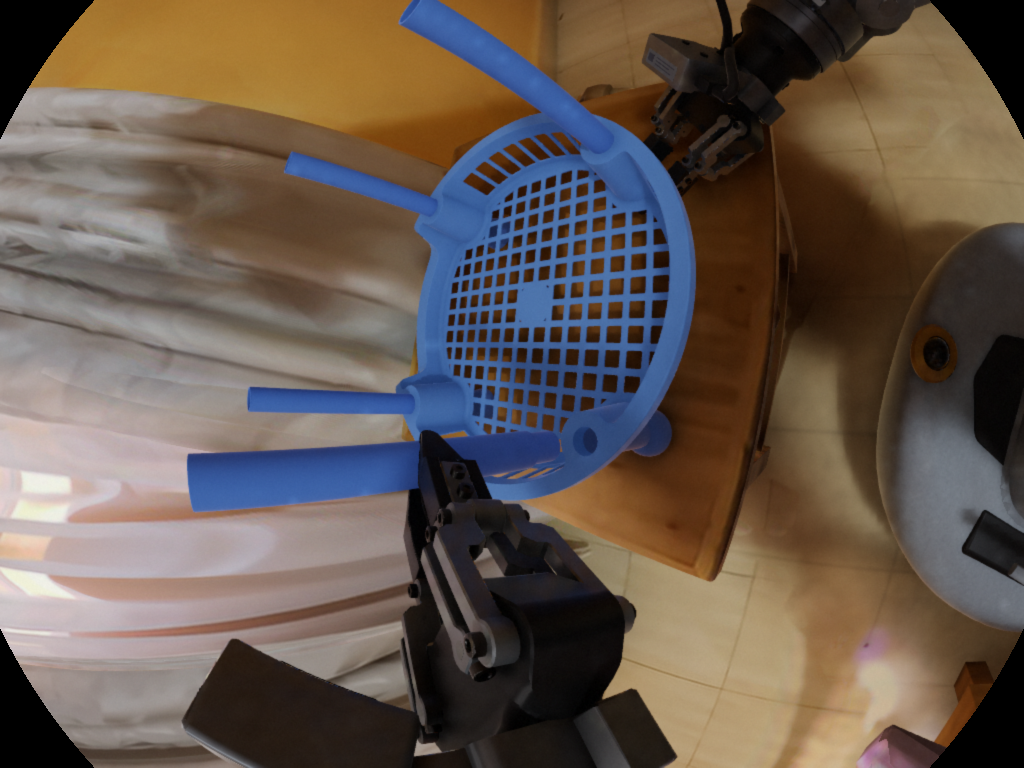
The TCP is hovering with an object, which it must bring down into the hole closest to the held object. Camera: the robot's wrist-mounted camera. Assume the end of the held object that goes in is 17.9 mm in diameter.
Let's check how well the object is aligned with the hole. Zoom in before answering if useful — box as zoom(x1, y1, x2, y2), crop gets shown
zoom(440, 330, 640, 530)
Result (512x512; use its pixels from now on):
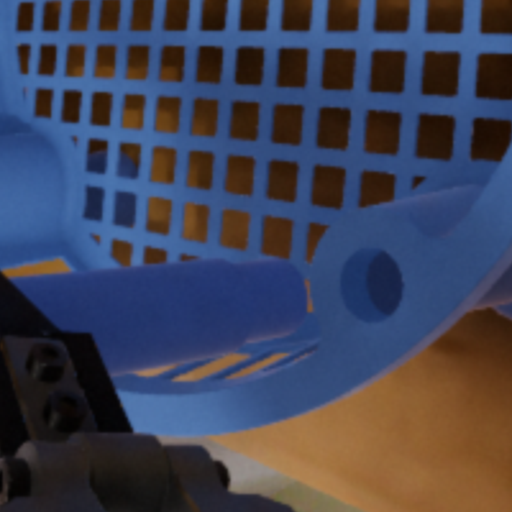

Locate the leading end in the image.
x=281, y=296

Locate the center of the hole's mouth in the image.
x=370, y=285

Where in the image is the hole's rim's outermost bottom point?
x=375, y=322

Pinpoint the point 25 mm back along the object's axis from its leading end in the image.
x=201, y=308

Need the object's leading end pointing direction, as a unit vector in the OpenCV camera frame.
[0.74, 0.01, 0.67]

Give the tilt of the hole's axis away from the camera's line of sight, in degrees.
34

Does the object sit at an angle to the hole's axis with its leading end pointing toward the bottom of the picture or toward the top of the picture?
Up

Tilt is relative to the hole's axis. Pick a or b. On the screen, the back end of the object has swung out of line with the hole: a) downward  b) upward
a

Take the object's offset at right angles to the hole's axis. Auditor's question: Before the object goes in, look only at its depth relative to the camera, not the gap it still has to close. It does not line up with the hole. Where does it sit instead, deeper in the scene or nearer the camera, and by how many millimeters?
Deeper in the scene, 5 mm

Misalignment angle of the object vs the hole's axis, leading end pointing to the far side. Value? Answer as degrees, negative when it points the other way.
-4

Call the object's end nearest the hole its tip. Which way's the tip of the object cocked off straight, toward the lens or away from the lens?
Toward
